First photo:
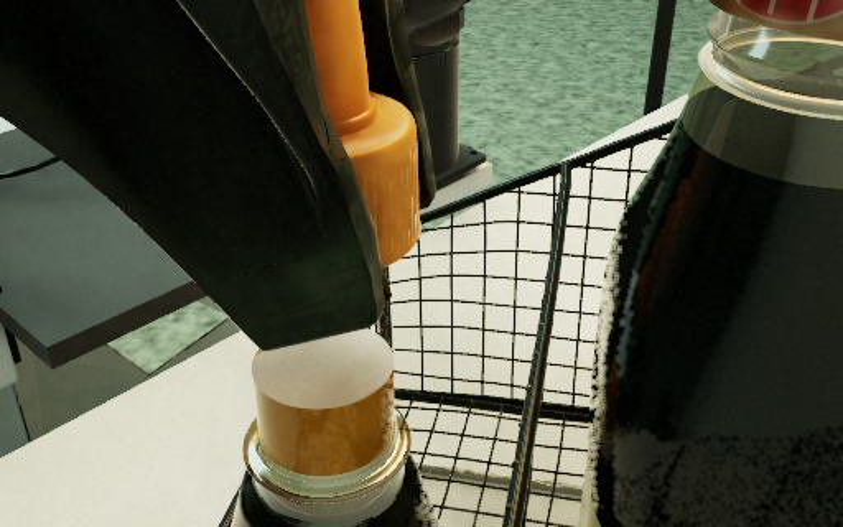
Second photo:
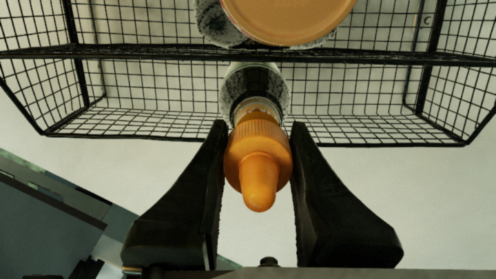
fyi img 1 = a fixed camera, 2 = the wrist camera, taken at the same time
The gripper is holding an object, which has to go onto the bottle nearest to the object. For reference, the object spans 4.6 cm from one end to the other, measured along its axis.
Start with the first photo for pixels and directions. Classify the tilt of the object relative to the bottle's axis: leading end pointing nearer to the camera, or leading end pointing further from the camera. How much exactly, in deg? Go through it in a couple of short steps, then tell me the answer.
If it were straight, the object would be seen about 60° from end-on
It's seen about 61° from end-on
Its tail end leans 61 - 60 = 1° further from the camera, so its leading end points nearer to the camera
Final answer: nearer, 1°
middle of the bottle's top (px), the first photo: [323, 362]
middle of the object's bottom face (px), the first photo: [324, 231]
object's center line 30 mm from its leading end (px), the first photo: [314, 54]
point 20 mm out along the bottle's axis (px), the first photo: [316, 267]
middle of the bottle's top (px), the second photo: [257, 133]
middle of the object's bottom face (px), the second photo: [257, 150]
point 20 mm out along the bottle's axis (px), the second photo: [258, 147]
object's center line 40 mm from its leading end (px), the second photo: [259, 195]
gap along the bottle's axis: 26.6 mm
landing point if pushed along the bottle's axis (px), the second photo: [255, 130]
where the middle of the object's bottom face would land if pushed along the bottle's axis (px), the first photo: [332, 359]
